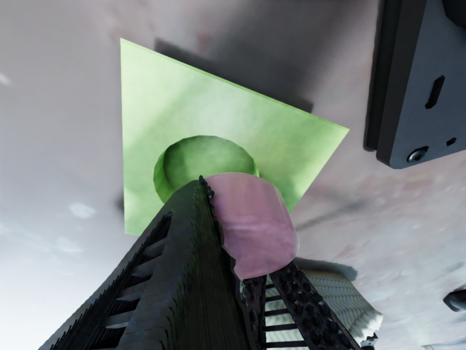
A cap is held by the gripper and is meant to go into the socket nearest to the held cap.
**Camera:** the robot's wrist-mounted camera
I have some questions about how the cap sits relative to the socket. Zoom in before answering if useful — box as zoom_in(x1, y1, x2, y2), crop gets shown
zoom_in(90, 80, 330, 320)
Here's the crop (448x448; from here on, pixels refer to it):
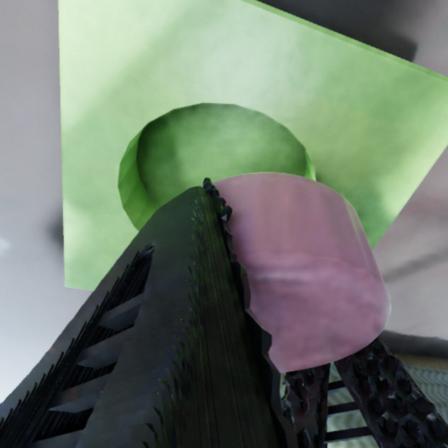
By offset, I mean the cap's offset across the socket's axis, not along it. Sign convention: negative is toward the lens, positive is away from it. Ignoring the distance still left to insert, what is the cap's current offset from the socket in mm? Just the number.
8.9
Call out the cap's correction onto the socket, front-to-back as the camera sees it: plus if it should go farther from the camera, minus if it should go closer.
-8.9 mm
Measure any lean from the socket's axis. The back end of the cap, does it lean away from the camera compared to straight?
Yes
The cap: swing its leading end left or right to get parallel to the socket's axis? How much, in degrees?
0°
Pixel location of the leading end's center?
[262, 240]
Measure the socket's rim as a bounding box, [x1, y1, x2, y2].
[117, 102, 317, 265]
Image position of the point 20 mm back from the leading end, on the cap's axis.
[266, 312]
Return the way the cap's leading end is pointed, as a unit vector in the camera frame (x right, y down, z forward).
[-0.05, -0.66, 0.75]
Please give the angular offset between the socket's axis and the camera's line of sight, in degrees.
36°
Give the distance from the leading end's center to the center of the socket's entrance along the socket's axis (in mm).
7.7 mm
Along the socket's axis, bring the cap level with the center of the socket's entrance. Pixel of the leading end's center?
[261, 222]
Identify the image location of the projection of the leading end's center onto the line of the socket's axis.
[218, 215]
